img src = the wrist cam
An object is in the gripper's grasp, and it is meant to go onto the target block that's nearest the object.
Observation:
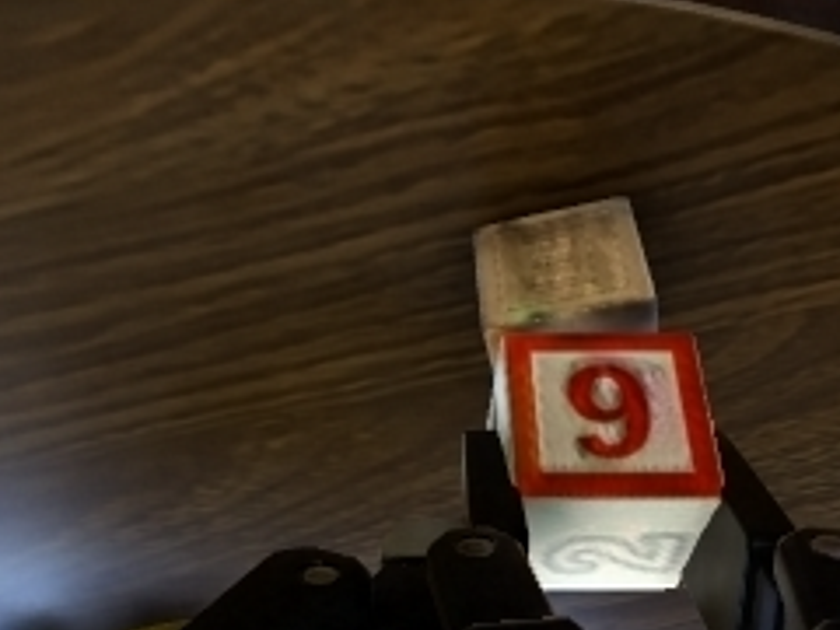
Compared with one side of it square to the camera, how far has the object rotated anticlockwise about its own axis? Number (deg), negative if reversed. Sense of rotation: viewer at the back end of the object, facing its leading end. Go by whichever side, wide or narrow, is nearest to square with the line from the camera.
-13
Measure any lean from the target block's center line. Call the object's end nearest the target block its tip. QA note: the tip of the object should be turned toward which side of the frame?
Left
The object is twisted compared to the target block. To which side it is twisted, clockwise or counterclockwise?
Clockwise
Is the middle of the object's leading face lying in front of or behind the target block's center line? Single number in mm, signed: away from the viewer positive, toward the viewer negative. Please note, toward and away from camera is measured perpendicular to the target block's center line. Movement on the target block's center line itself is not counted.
-4.2
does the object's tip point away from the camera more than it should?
no
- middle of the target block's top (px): [578, 375]
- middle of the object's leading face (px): [581, 387]
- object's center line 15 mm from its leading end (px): [591, 465]
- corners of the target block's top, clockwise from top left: [479, 331], [657, 295], [669, 415], [510, 443]
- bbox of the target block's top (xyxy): [479, 295, 669, 443]
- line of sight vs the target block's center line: 46°
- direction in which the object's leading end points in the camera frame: [0.00, -0.84, 0.54]
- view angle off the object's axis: 55°
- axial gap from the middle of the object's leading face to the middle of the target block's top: 7.0 mm
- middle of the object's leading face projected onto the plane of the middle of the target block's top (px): [576, 358]
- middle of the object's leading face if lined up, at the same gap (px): [584, 404]
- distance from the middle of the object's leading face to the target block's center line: 4.2 mm
